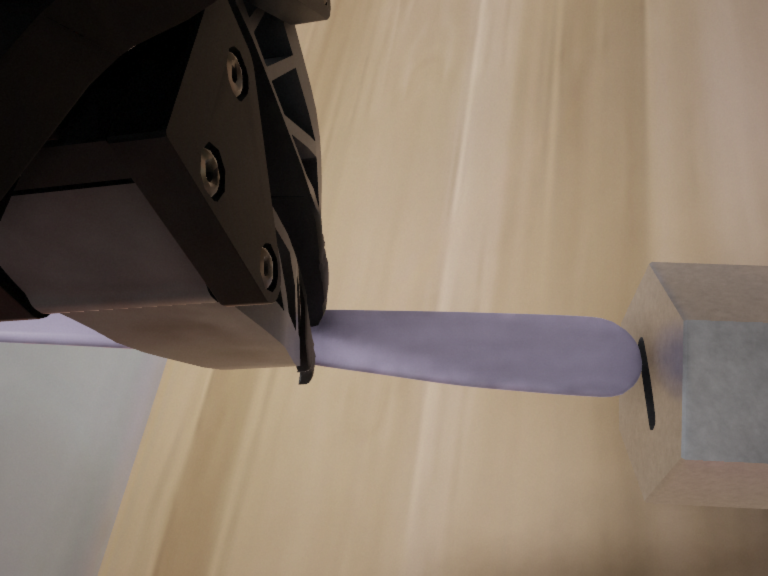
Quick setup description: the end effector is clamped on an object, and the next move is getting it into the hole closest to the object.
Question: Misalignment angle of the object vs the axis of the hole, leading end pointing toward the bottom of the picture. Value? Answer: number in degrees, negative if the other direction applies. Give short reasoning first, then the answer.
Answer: Leading end at [640, 359]
50 mm back along its center line: [414, 339]
If it were straight, that would be at [413, 350]
The difference has a component of 10.9 px toward the top of the picture
At about 4.53 px/mm, that's 10.9 / 4.53 = 2.4 mm
Its back end leans asin(2.4 / 50) = 3° that way, so its leading end points toward the bottom of the picture
Final answer: 3

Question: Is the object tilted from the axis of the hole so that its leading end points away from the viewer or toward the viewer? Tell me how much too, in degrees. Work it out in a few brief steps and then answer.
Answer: If it were straight, the object would be seen about 74° from end-on
It's seen about 70° from end-on
Its back end leans 74 - 70 = 4° toward the viewer, so its leading end points away from the viewer
Final answer: 4° away
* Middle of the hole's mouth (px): [646, 381]
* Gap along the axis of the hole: 1.8 mm
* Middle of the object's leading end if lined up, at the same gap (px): [638, 380]
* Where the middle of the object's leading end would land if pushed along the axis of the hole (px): [648, 360]
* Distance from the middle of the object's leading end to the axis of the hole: 4.8 mm
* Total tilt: 5°
